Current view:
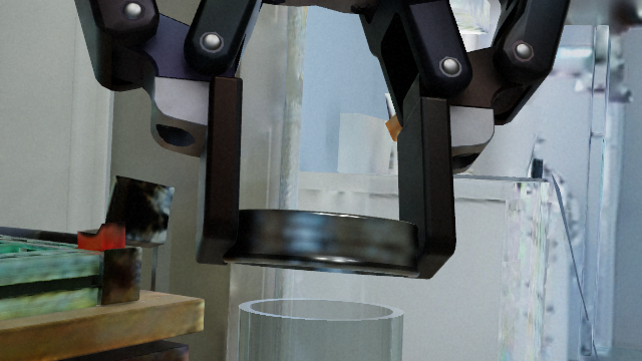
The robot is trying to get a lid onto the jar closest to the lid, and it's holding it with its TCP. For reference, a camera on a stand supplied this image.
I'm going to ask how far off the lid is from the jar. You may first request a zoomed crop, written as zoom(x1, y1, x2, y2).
zoom(150, 81, 430, 361)
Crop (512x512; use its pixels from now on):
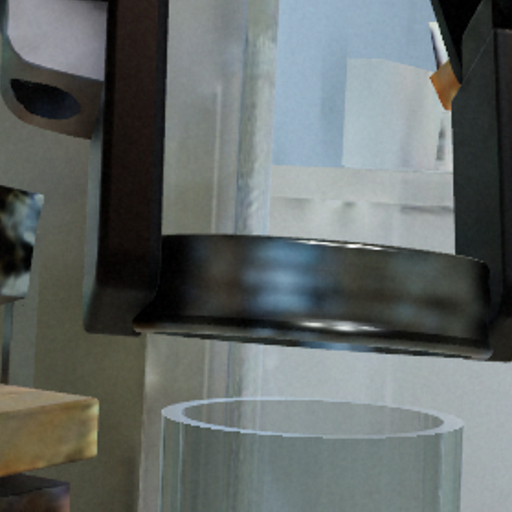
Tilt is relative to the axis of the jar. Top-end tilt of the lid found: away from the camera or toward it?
The top end is tilted 6.6° away from the camera.
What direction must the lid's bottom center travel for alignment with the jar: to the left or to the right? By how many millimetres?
right, 0.4 mm
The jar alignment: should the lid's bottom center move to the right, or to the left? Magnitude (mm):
right, 0.4 mm
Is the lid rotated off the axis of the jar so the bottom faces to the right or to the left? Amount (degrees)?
left, 2.5°
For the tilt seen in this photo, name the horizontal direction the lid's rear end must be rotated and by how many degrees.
Left, 2.5°
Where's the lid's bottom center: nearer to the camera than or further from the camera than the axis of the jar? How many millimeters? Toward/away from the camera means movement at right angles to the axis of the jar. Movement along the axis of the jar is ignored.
nearer, 4.0 mm
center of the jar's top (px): (312, 415)
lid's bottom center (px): (311, 345)
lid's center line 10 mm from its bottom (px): (317, 262)
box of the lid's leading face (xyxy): [131, 330, 492, 359]
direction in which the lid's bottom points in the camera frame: [-0.08, 0.99, -0.11]
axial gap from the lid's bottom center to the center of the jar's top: 9.1 mm
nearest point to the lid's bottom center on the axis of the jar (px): (315, 342)
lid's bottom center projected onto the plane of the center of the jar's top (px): (309, 419)
